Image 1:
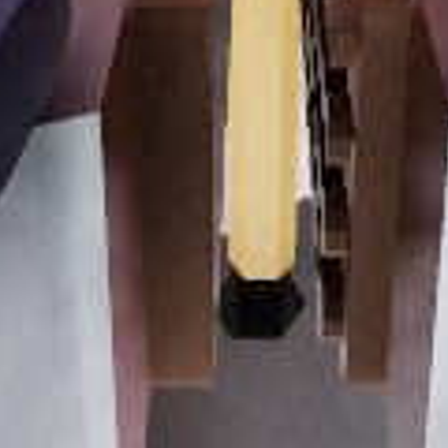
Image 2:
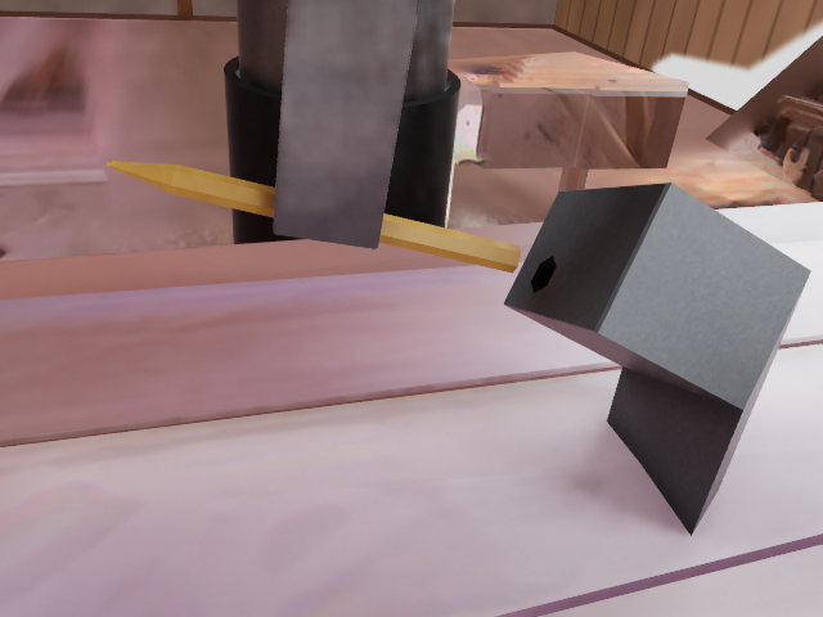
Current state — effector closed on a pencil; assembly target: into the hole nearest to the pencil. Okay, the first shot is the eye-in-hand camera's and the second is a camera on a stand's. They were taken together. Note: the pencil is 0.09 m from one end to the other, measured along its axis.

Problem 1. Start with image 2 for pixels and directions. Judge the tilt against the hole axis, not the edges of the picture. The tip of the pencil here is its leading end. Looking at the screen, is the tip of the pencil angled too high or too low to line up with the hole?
Too high

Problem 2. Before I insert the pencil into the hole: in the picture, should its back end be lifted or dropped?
Lifted

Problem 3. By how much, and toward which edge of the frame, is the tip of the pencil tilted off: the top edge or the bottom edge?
15° toward the top edge

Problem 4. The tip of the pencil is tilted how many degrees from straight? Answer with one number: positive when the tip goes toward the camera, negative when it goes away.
+6°

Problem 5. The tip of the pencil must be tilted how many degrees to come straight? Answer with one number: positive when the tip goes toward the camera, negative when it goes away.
-6°

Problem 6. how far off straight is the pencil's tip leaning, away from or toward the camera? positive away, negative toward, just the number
-6°
